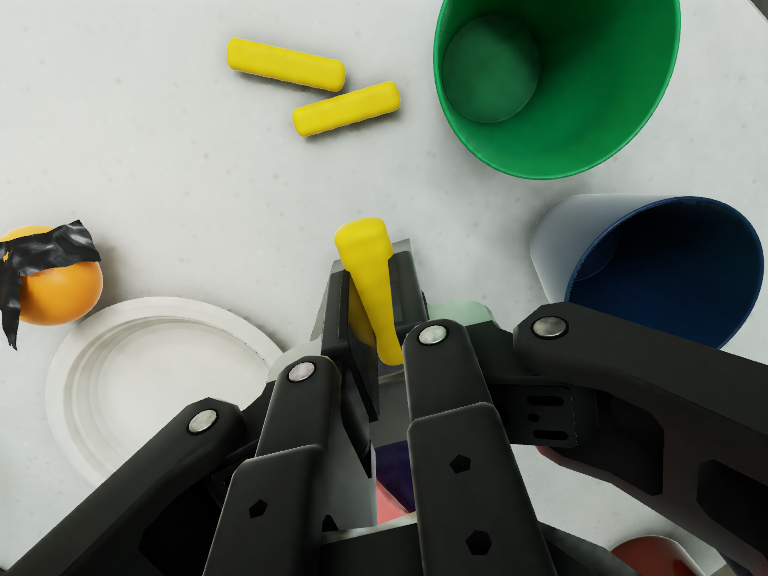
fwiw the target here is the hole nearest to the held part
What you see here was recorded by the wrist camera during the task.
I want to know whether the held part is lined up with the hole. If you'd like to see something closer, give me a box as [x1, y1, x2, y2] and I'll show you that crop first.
[250, 210, 480, 440]
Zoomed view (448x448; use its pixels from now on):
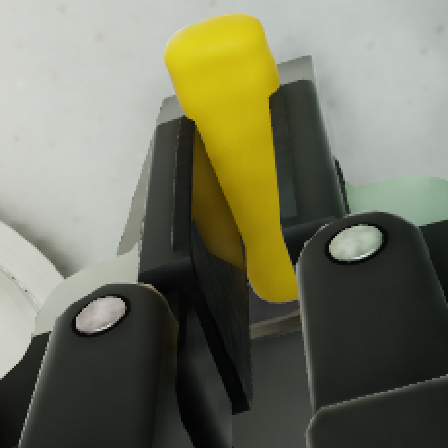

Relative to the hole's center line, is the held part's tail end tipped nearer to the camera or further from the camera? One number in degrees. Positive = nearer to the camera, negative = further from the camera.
+8

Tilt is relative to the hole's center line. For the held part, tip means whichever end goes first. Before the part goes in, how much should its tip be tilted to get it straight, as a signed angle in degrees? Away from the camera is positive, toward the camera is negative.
-8°

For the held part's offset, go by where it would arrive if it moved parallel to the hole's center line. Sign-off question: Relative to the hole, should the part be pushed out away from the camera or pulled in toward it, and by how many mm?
Out away from the camera, 3.4 mm

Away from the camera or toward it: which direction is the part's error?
Toward the camera.

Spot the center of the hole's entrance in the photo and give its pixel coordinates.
(261, 301)

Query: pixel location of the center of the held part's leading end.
(300, 287)

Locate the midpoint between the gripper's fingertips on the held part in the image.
(254, 156)

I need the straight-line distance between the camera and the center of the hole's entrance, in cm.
14.2 cm

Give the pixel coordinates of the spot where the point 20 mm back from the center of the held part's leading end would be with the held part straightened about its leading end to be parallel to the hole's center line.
(261, 175)

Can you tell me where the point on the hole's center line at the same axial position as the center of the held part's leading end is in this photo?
(257, 291)

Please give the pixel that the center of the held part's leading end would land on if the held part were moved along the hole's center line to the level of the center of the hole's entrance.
(303, 298)

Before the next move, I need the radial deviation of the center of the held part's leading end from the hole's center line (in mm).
7.3
